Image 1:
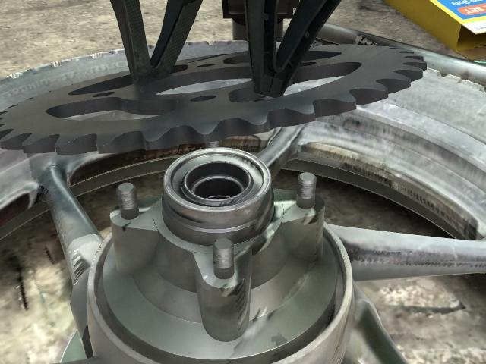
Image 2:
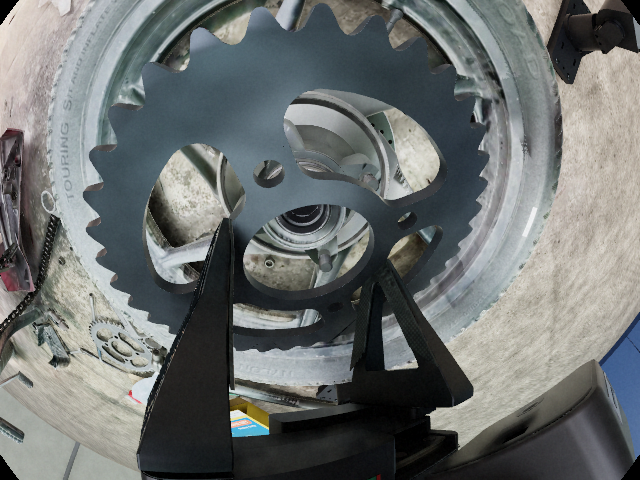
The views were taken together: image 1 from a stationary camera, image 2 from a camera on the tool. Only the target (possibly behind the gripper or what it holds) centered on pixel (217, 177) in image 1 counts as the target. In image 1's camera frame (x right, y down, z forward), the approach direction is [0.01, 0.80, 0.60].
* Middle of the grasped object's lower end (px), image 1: (206, 92)
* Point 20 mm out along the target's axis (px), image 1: (215, 144)
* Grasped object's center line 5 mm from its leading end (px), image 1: (204, 81)
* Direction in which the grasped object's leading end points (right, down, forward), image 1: [0.14, 0.94, 0.32]
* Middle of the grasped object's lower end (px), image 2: (308, 250)
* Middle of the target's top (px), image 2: (301, 211)
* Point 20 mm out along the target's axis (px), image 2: (301, 225)
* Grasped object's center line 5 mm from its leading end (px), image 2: (310, 258)
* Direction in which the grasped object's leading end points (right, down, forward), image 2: [-0.25, -0.67, 0.70]
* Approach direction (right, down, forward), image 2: [-0.05, -0.47, 0.88]
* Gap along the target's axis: 48.6 mm
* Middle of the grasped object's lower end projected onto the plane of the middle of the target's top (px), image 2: (307, 210)
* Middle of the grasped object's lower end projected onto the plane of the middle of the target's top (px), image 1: (210, 177)

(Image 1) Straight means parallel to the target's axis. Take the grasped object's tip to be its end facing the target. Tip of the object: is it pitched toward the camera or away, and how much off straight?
Toward, 18°

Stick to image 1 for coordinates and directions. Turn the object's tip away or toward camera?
away

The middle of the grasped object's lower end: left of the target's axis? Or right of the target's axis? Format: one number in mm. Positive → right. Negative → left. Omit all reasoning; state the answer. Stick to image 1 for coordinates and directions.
-3.4

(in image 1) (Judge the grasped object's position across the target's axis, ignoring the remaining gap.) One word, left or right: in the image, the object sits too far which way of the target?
left

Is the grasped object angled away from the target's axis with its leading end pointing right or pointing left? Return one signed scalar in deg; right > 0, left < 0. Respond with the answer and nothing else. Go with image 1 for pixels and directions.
+7

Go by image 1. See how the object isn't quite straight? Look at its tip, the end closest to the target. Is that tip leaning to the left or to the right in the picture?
Right
